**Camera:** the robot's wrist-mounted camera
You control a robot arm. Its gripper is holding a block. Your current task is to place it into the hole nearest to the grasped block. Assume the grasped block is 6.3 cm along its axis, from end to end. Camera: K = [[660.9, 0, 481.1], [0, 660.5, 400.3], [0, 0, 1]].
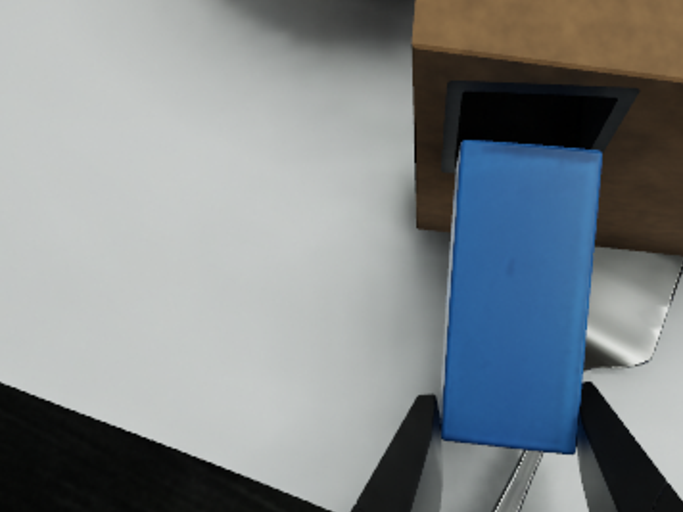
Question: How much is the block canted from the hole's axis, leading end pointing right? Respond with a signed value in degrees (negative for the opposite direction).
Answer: 1

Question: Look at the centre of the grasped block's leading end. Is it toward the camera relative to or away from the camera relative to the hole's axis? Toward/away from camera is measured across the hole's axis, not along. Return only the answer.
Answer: Away

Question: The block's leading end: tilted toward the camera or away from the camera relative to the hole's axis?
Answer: Toward

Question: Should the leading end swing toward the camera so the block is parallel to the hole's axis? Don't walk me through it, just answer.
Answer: No
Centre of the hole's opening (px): (526, 136)
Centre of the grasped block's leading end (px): (521, 161)
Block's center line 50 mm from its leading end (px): (502, 380)
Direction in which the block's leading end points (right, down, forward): [0.08, -0.99, -0.11]
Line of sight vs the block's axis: 76 deg
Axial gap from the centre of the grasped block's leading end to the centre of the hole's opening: 4.4 mm
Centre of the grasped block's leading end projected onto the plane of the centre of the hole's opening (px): (522, 142)
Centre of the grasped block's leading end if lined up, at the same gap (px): (525, 155)
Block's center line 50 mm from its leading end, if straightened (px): (505, 379)
